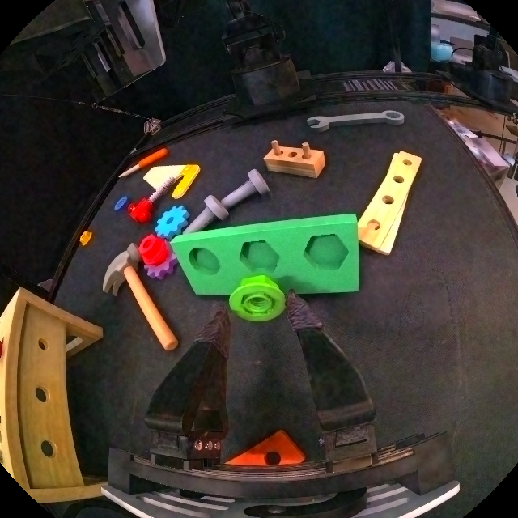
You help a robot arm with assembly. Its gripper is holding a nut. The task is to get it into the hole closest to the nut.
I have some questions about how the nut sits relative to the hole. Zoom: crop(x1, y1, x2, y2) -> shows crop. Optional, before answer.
crop(200, 220, 310, 330)
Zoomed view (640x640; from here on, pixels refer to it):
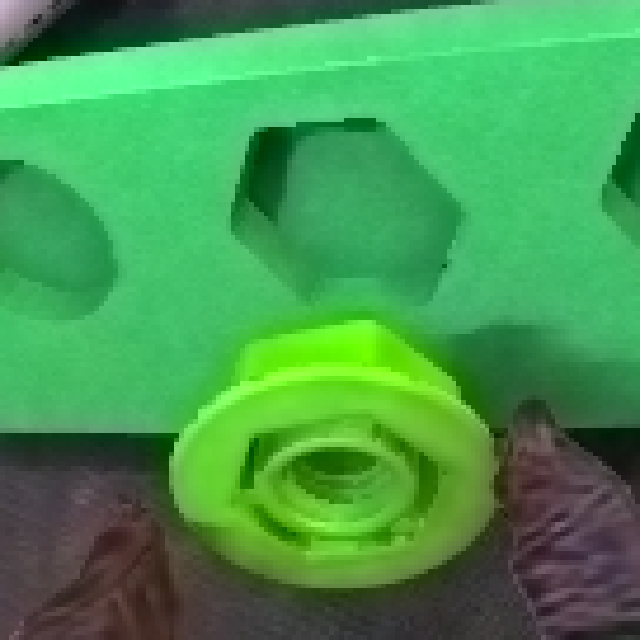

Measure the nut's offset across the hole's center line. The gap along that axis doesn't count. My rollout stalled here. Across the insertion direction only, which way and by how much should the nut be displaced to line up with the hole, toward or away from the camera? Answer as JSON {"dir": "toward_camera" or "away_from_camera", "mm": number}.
{"dir": "toward_camera", "mm": 2}

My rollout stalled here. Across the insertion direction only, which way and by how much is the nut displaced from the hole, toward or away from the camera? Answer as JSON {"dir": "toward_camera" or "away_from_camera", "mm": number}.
{"dir": "away_from_camera", "mm": 2}

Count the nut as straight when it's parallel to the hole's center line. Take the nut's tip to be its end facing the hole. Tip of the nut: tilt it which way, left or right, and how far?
14.0° to the right

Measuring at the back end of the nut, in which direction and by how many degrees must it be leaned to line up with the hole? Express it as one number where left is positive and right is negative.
+14.0°
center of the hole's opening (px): (342,220)
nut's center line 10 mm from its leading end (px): (336,474)
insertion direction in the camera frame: [0.25, -0.57, 0.78]
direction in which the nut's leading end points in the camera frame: [0.01, -0.61, 0.80]
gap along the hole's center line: 29 mm
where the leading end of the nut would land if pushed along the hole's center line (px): (396,254)
